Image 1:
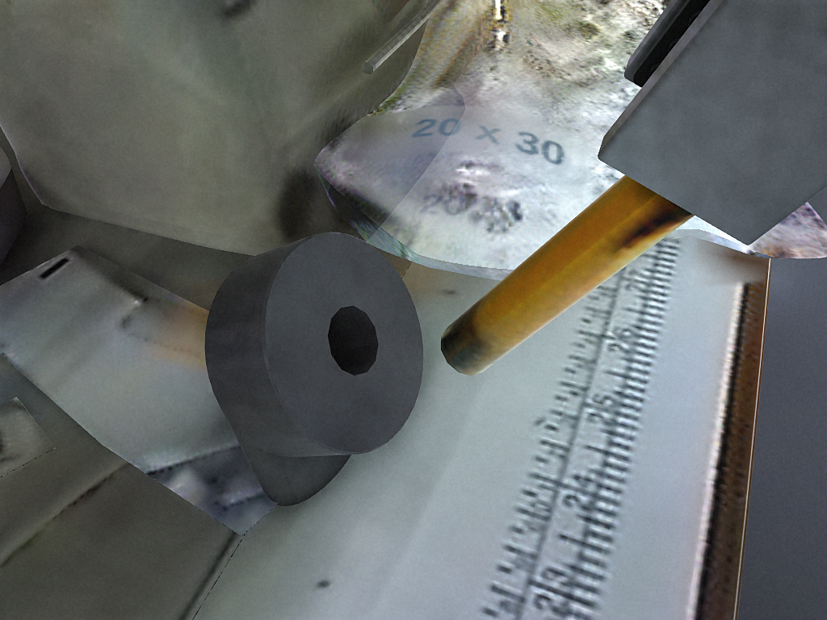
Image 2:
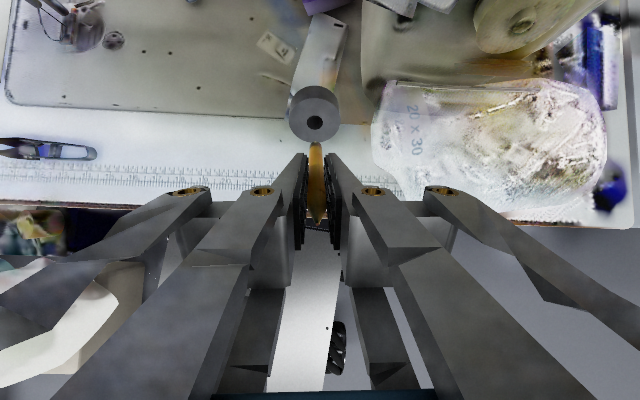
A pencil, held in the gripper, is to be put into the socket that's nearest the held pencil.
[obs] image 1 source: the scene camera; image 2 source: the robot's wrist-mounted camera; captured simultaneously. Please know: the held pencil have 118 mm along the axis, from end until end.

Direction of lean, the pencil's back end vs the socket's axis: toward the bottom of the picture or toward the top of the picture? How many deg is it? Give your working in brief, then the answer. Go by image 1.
Leading end at (462, 351)
50 mm back along its center line: (632, 216)
If it were straight, that would be at (715, 311)
The difference has a component of 105.6 px toward the top of the picture
At about 6.48 px/mm, that's 105.6 / 6.48 = 16.3 mm
Its back end leans asin(16.3 / 50) = 19° that way, so its leading end points toward the bottom of the picture
Final answer: 19° up
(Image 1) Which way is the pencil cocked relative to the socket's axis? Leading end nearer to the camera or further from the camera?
Further
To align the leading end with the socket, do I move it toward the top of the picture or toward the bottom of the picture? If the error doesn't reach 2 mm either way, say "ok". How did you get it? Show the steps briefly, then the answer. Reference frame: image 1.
Leading end at (462, 351), socket at (354, 340)
Gap along the axis ≈ 23.8 mm
Pushed straight in, it lands at (378, 365)
Its miss has a component of 28.6 px toward the bottom of the picture
Scale that way ≈ 4.43 px/mm
Offset = 28.6 / 4.43 = 6.5 mm
Final answer: Up
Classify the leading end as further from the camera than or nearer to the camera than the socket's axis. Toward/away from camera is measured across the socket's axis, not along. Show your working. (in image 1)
Image 1: leading end at (462, 351), socket at (354, 340)
Image 2: leading end at (315, 147), socket at (314, 122)
Let g be the gap along the axis, d the offset away from image 1's camera, and s the offset downward in image 1
s ≈ 6.5 mm
In image 1 it looks 21.4 mm out along the axis: 0.72 g + 0.7 d - 0.02 s = 21.4
In image 2 it looks 0.4 mm across the axis (right is positive): 0.74 d - 0.67 s = 0.4
Solving: g = 23.7 mm, d = 6.4 mm
Final answer: Further
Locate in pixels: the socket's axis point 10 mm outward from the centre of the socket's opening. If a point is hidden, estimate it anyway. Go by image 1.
(387, 333)
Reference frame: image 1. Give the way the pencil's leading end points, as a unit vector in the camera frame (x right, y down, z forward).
[-0.45, 0.45, 0.77]
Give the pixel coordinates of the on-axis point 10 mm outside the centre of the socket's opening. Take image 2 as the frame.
(314, 129)
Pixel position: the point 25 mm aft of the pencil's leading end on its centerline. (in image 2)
(315, 155)
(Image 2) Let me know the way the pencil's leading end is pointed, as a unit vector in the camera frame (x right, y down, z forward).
[-0.03, -0.50, 0.87]
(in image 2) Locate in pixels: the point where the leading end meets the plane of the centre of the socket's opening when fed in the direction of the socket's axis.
(315, 130)
